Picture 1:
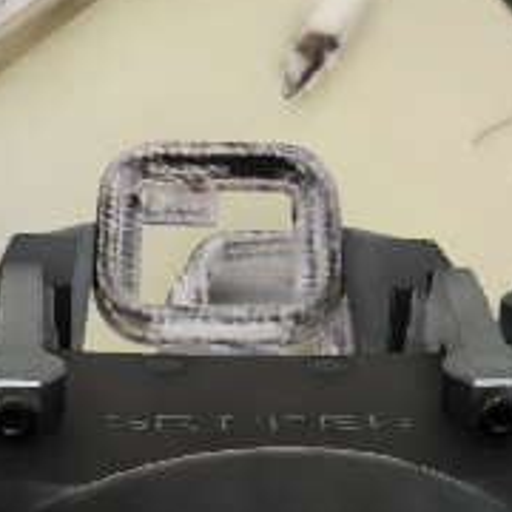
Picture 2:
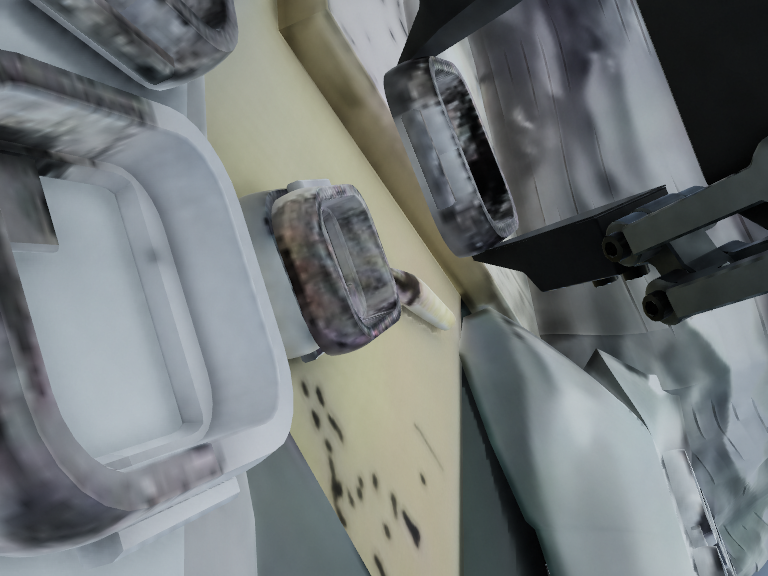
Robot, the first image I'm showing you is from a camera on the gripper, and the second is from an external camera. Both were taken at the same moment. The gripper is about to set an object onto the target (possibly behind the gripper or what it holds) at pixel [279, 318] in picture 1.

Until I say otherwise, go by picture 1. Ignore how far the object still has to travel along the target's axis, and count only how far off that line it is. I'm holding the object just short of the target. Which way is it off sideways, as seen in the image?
Left.
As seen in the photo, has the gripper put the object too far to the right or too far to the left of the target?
It has put it too far to the left.
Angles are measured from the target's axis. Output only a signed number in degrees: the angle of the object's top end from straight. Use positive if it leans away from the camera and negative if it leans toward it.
-4
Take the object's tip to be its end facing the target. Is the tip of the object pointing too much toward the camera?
No
